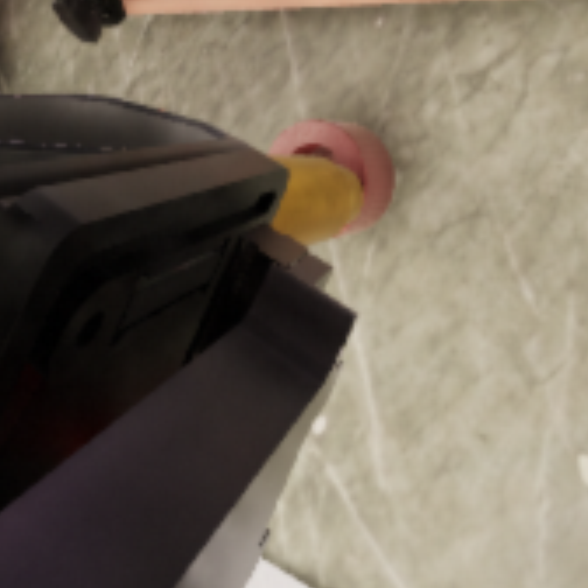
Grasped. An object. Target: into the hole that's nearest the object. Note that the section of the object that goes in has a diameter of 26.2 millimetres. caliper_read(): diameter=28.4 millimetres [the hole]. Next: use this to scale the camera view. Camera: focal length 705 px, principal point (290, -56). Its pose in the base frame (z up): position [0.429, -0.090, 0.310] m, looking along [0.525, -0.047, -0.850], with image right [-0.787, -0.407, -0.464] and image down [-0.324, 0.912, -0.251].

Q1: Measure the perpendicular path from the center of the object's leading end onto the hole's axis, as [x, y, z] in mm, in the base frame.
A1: [13.0, -0.2, 0.0]
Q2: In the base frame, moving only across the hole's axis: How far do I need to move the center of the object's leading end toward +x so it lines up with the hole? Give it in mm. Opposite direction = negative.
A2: 13.0
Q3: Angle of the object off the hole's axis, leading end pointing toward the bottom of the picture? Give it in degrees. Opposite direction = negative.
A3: 0
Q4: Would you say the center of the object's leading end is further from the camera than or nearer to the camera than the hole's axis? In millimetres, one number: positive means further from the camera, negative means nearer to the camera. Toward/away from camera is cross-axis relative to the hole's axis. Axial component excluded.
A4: -10.7
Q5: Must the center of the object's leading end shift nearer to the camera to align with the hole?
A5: no
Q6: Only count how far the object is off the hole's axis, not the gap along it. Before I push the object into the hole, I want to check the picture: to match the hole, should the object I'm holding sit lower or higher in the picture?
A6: higher
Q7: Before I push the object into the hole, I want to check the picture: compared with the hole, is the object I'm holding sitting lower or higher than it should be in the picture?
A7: lower
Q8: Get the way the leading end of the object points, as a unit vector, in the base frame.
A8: [-0.01, -0.01, -1.00]
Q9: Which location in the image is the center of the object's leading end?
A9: (337, 195)
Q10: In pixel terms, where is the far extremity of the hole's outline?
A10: (282, 182)
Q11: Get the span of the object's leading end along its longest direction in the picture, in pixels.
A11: 61
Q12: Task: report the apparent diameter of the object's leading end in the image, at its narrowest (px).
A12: 52
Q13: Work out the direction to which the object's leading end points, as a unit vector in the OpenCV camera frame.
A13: [0.47, 0.25, 0.85]
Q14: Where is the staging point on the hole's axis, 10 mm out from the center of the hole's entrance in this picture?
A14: (301, 179)
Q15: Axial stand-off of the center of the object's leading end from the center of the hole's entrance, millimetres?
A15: Hard to tell at this size: roughly 0 to 14 mm. A closer look would settle it.
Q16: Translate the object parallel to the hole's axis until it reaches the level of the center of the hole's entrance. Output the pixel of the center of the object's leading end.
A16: (338, 195)
